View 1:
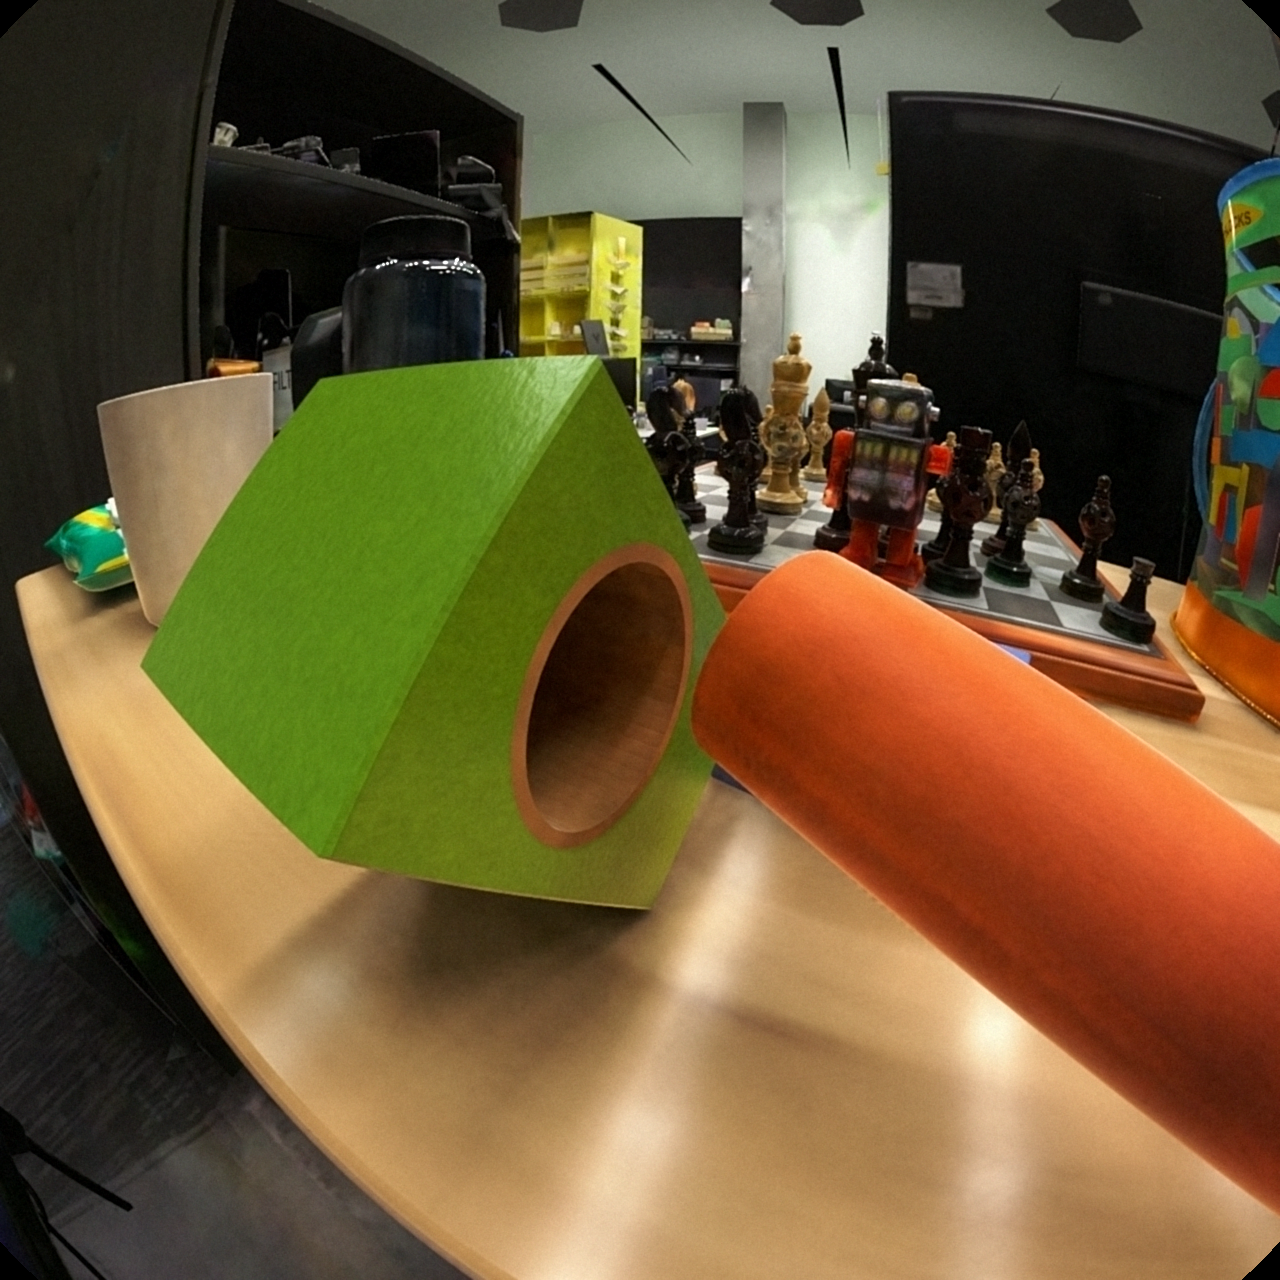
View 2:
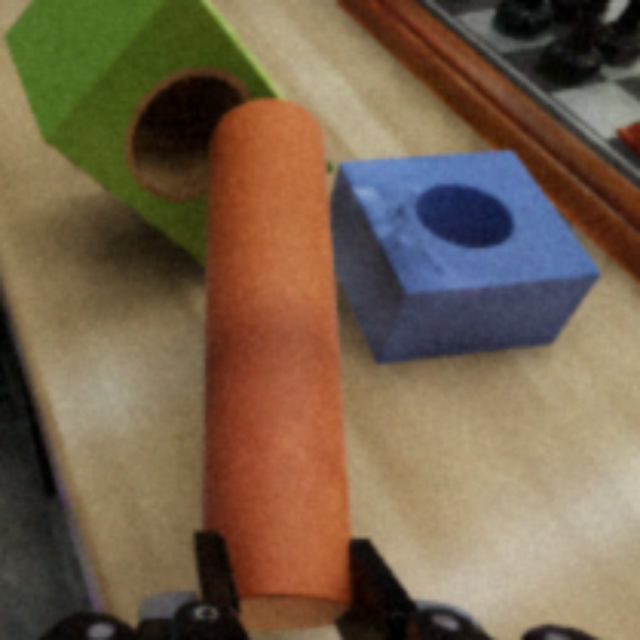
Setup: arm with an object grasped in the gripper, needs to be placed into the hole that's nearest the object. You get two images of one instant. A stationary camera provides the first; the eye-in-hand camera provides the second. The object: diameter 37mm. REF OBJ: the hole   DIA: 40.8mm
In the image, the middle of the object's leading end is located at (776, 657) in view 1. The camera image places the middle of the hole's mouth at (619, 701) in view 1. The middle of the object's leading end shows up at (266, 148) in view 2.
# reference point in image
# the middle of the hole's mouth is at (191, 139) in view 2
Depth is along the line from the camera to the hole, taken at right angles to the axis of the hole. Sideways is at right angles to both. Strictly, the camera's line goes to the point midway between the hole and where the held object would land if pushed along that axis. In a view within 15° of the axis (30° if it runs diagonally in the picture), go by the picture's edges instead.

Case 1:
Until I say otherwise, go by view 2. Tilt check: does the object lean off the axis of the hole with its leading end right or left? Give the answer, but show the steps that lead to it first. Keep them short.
Leading end at (266, 148)
50 mm back along its center line: (269, 275)
If it were straight, that would be at (331, 250)
The difference has a component of 66.1 px left
At about 3.62 px/mm, that's 66.1 / 3.62 = 18.3 mm
Its rear end leans asin(18.3 / 50) = 21° that way, so its leading end points right
Answer: Right
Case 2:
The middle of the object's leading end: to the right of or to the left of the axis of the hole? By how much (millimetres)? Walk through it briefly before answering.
Leading end at (266, 148), hole at (191, 139)
Gap along the axis ≈ 16.5 mm
Pushed straight in, it lands at (247, 120)
Its miss has a component of 57.9 px right
Scale that way ≈ 3.18 px/mm
Offset = 57.9 / 3.18 = 18.2 mm
Answer: Right, 18.2 mm
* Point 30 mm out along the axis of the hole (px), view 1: (818, 768)
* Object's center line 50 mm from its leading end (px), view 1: (1048, 852)
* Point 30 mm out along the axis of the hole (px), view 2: (223, 194)
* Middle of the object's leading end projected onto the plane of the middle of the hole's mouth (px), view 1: (683, 632)
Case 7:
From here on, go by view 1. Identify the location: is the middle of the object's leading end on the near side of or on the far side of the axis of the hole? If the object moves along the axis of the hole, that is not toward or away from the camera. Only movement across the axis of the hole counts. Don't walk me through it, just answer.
Far side
